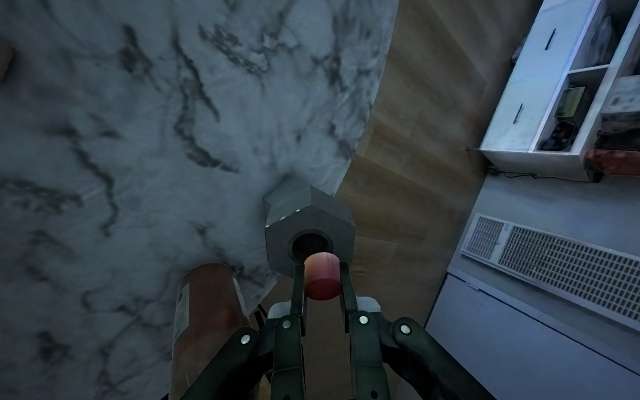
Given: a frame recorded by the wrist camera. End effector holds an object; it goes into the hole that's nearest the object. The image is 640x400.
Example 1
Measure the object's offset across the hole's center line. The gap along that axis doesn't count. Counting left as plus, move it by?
7.4 mm
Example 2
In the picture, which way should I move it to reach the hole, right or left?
left
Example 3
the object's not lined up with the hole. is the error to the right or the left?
to the right
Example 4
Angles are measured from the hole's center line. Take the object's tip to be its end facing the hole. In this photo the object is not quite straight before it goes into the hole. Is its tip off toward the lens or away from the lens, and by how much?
Toward the lens, 10°
